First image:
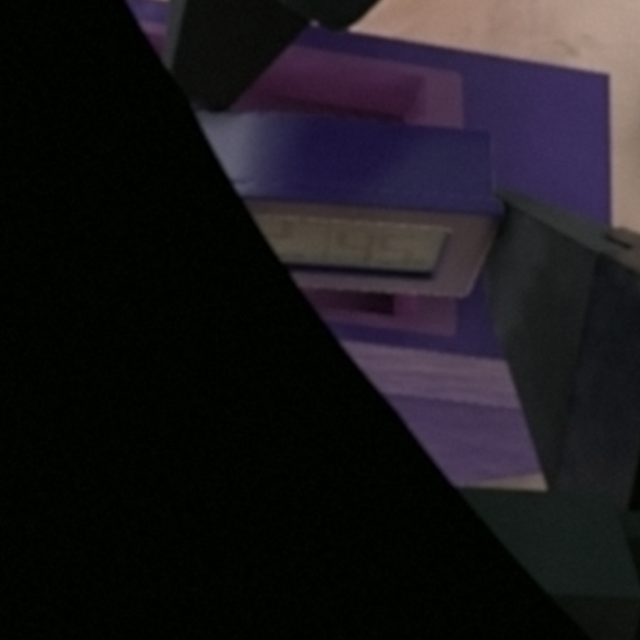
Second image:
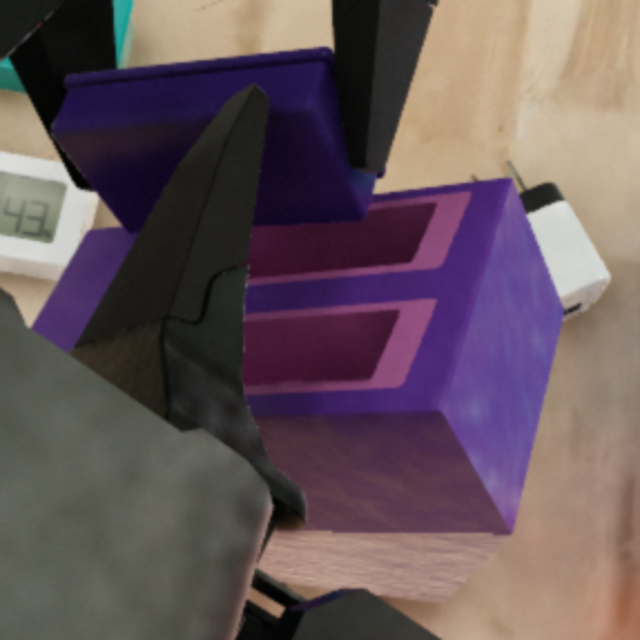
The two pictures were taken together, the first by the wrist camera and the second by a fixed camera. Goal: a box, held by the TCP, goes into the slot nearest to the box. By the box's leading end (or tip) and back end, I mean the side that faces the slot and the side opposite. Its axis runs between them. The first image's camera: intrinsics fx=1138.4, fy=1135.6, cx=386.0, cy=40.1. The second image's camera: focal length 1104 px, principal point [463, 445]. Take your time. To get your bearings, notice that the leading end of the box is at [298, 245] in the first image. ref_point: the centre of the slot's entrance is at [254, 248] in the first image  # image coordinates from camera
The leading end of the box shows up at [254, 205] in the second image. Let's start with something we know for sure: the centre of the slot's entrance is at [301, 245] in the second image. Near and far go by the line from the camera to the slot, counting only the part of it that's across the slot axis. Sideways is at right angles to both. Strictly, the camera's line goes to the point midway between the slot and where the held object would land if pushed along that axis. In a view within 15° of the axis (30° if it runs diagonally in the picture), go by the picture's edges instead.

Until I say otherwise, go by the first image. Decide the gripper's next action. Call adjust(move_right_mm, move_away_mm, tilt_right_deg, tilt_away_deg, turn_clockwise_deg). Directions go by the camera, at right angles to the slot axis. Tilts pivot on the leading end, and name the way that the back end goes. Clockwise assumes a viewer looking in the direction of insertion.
adjust(-6.8, -0.1, 8, -5, 2)
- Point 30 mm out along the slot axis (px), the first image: [274, 193]
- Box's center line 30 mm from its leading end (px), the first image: [306, 162]
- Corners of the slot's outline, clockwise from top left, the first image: [92, 177], [422, 224], [416, 319], [71, 274]
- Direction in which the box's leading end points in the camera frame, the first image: [-0.10, 0.55, 0.83]
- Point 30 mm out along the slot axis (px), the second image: [233, 133]
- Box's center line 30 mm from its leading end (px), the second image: [187, 97]
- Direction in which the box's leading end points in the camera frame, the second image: [0.26, 0.50, 0.83]
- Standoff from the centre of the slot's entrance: 10.8 mm
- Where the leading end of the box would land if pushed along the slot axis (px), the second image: [277, 242]
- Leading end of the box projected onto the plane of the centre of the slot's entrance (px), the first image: [290, 262]
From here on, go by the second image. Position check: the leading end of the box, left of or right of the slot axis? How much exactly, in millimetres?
Left, 4.1 mm
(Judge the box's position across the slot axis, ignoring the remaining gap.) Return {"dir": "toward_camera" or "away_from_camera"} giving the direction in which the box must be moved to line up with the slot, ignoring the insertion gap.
{"dir": "toward_camera"}
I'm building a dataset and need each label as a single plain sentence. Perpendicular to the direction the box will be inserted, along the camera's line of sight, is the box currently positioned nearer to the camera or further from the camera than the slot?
It is positioned further from the camera.
